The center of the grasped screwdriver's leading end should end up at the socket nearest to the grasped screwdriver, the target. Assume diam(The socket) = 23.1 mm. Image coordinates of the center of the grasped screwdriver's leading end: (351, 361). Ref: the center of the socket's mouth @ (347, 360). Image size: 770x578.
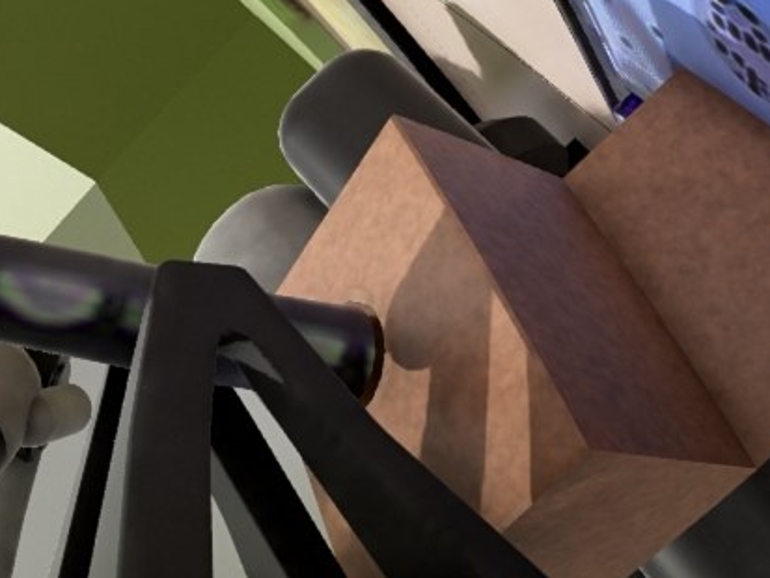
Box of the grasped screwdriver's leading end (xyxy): [324, 309, 382, 414]
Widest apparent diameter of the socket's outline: 123 px
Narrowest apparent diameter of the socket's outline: 70 px
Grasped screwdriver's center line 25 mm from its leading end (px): (220, 333)
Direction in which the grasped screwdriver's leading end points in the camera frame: [0.87, 0.16, 0.47]
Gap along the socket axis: 8 mm
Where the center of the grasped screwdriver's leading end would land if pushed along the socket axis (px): (389, 367)

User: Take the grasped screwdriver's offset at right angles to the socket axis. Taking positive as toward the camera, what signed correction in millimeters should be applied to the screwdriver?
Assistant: -13 mm

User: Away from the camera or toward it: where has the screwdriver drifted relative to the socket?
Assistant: Toward it

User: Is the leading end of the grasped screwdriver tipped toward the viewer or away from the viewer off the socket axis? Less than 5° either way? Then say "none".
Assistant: none

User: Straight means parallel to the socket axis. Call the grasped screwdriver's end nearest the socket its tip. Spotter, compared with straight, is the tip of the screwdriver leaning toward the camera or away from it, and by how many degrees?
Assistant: Toward the camera, 3°

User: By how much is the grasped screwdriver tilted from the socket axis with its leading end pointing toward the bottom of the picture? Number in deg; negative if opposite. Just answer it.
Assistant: 2
